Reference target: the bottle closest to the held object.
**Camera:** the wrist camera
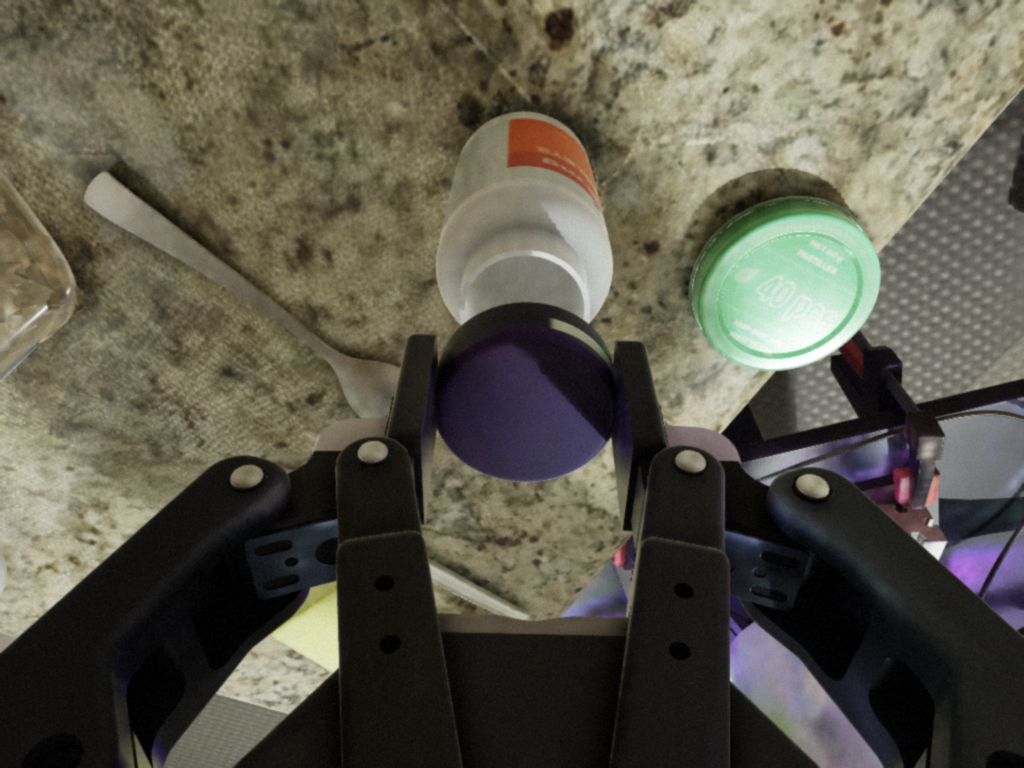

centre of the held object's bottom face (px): (525, 378)

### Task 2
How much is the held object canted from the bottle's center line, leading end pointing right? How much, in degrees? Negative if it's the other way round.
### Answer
0.0

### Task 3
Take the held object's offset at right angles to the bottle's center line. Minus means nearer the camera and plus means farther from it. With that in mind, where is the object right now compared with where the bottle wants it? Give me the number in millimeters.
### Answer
+2.0 mm
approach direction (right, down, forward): [0.01, -0.57, 0.82]
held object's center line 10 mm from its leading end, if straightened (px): (525, 404)
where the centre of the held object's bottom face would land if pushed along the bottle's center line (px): (524, 317)
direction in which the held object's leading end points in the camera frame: [0.01, -0.57, 0.82]
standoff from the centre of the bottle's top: 28.4 mm
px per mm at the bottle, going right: 3.9
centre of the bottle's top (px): (524, 310)
